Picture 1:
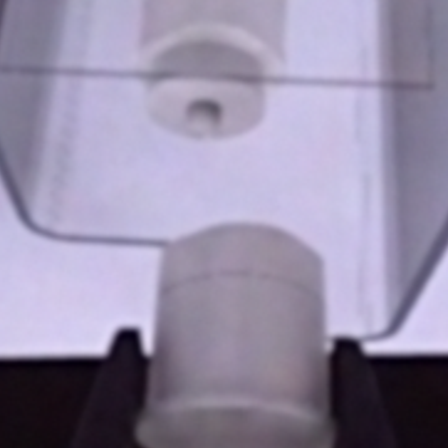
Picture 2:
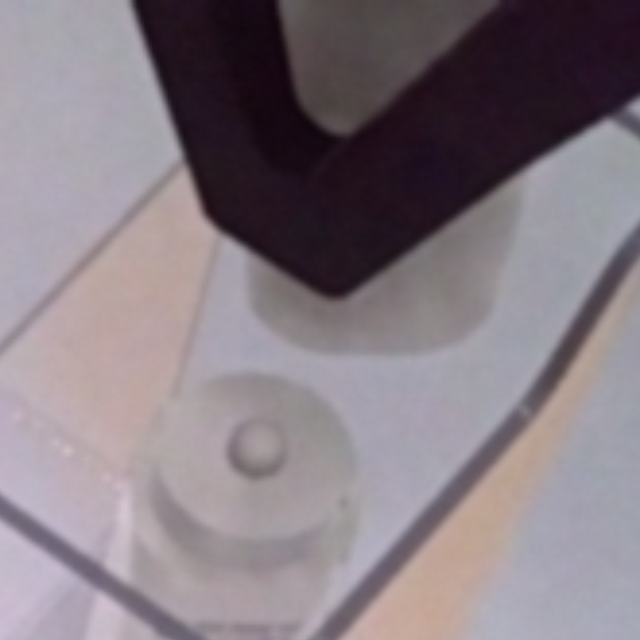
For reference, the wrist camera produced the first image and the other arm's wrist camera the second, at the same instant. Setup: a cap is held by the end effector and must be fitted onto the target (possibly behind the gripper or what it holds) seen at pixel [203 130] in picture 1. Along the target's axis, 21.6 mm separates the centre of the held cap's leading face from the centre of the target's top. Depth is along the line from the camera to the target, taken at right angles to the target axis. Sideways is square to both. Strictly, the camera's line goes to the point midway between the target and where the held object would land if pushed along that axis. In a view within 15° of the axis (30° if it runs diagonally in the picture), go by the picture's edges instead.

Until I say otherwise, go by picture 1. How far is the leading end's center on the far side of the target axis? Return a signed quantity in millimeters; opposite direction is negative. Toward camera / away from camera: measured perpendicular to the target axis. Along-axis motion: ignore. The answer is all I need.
1.6
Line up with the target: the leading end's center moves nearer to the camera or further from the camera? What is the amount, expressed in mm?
1.6 mm nearer
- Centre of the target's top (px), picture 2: (263, 431)
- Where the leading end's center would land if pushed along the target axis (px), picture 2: (320, 395)
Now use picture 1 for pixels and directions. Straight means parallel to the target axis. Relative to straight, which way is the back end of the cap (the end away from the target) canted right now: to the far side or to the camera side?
Camera side
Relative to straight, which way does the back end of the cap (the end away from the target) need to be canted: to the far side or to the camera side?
Far side
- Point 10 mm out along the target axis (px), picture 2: (283, 371)
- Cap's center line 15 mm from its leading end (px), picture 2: (393, 138)
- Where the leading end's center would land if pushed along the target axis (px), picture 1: (247, 137)
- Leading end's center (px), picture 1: (241, 265)
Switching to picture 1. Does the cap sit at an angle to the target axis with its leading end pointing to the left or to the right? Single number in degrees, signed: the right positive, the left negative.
-1
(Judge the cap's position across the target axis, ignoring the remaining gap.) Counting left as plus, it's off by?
-6.9 mm
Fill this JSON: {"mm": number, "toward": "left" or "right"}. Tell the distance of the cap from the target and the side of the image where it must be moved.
{"mm": 6.9, "toward": "left"}
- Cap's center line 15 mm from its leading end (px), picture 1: (238, 361)
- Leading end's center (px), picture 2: (369, 257)
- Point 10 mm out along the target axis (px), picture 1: (199, 187)
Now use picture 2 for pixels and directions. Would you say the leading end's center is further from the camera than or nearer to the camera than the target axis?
Further
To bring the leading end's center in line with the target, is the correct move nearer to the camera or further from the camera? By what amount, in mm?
5.8 mm nearer
